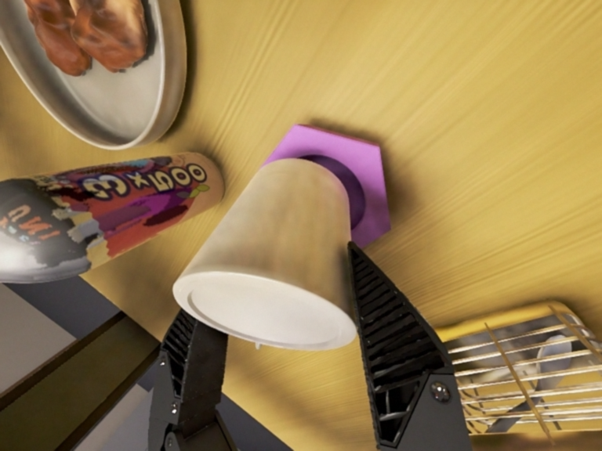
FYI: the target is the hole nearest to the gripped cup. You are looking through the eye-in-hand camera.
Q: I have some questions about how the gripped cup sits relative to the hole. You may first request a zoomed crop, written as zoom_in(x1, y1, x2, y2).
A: zoom_in(190, 100, 490, 400)
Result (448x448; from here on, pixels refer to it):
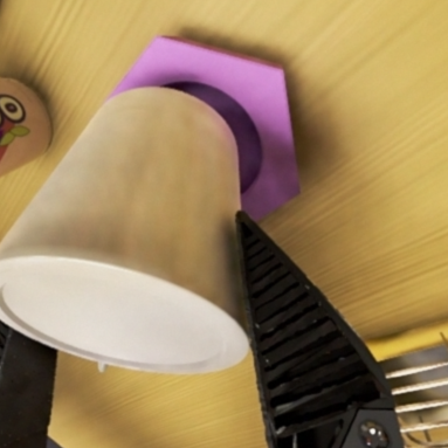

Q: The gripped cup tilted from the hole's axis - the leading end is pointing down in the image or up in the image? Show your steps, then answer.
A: Leading end at [162, 153]
50 mm back along its center line: [142, 229]
If it were straight, that would be at [121, 194]
The difference has a component of 36.3 px down in the image
At about 2.15 px/mm, that's 36.3 / 2.15 = 16.9 mm
Its back end leans asin(16.9 / 50) = 20° that way, so its leading end points up in the image
So: up

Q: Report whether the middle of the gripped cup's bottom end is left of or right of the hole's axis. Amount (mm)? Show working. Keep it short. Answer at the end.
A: Leading end at [162, 153], hole at [188, 155]
Gap along the axis ≈ 13.3 mm
Pushed straight in, it lands at [170, 145]
Its miss has a component of 18.1 px left
Scale that way ≈ 1.72 px/mm
Offset = 18.1 / 1.72 = 10.5 mm
So: 10.5 mm left

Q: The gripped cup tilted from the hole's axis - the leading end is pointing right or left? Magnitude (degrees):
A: 8° left

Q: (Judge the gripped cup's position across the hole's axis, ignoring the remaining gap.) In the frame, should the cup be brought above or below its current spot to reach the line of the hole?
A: Below
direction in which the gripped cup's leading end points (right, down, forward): [0.16, -0.71, 0.69]
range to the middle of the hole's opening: 17.3 cm
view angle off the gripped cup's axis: 41°
